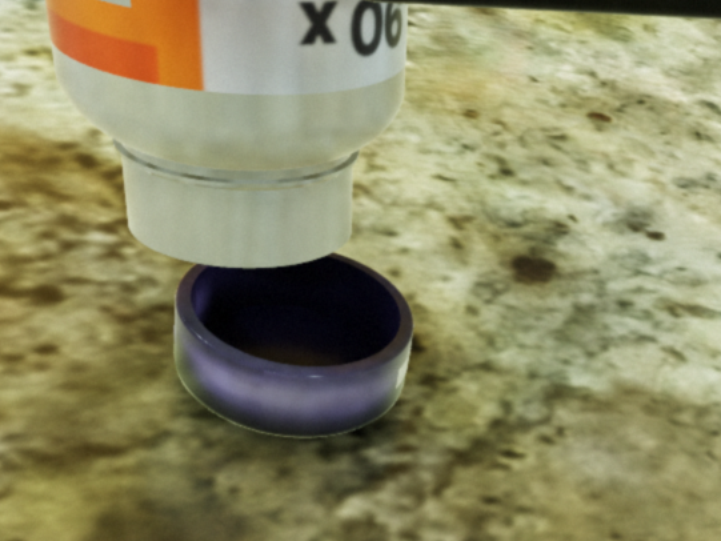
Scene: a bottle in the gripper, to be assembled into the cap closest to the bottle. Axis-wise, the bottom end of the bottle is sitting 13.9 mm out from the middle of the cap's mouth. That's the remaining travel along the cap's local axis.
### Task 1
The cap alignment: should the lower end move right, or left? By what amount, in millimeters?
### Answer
9.9 mm right

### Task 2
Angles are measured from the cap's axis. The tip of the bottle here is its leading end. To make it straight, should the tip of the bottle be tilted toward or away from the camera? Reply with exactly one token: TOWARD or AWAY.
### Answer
AWAY

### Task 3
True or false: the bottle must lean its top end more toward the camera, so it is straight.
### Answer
True

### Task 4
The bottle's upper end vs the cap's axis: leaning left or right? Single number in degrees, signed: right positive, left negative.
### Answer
-6
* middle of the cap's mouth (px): (298, 304)
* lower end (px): (242, 223)
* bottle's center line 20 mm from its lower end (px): (237, 98)
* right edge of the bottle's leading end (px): (351, 229)
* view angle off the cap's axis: 56 degrees
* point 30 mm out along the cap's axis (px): (314, 143)
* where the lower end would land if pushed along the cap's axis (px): (238, 295)
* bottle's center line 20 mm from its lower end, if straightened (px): (249, 106)
